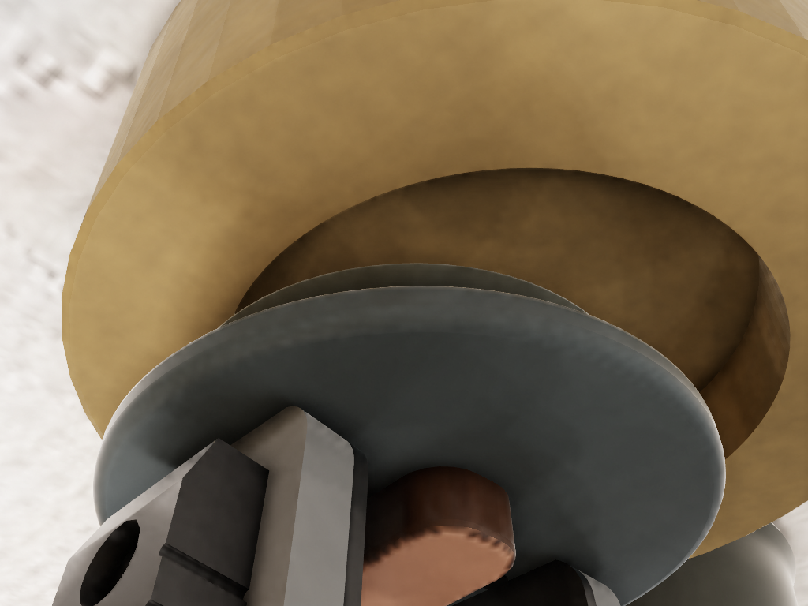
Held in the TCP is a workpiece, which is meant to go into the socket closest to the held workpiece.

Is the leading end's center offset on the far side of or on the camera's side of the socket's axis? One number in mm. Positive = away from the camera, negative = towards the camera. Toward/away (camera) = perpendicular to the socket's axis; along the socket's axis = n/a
-6

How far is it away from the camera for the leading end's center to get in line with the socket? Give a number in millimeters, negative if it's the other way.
6

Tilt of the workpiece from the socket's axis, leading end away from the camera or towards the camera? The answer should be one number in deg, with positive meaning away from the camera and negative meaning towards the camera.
-1

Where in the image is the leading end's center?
(407, 426)

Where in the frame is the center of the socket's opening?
(501, 394)

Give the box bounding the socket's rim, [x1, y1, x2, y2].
[223, 167, 790, 540]

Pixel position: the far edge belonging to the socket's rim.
(502, 539)

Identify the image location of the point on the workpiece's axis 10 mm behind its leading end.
(410, 507)

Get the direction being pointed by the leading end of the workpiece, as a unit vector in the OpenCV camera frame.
[-0.03, -0.71, 0.70]

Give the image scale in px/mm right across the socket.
8.4

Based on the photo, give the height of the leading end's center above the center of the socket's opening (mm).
8

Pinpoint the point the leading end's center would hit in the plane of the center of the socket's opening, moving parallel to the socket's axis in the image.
(406, 367)

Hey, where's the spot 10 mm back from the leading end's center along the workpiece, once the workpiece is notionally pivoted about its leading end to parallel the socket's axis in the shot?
(408, 506)
